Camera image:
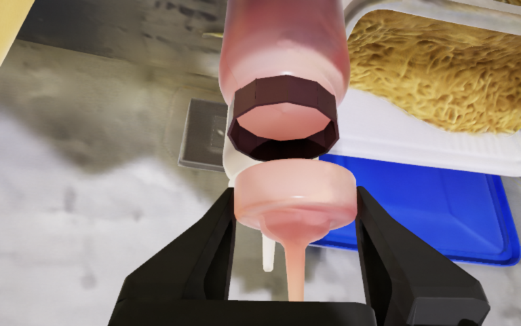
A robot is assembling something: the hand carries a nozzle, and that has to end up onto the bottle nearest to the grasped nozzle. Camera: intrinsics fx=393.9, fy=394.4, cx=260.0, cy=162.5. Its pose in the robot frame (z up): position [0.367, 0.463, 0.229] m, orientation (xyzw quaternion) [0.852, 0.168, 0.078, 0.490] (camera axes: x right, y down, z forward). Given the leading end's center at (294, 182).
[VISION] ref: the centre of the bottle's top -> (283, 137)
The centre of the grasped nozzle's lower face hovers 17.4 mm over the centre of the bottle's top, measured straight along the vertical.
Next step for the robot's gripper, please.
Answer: Swing the nozzle's rear end 8° to the near side, pivoting on its leading end. Shift the nozzle 4.8 mm left and 10.7 mm to the near side. Then push it straight on.
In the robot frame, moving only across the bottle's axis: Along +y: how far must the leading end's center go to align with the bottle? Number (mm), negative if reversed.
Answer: 7.6
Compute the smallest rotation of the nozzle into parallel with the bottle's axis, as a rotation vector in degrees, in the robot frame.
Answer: [-7, -4, 0]
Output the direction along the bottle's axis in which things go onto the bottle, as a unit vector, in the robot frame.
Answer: [0.00, 0.00, -1.00]
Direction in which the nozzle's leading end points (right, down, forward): [0.02, -0.92, 0.38]
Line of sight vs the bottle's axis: 56°
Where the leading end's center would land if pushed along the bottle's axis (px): (293, 149)
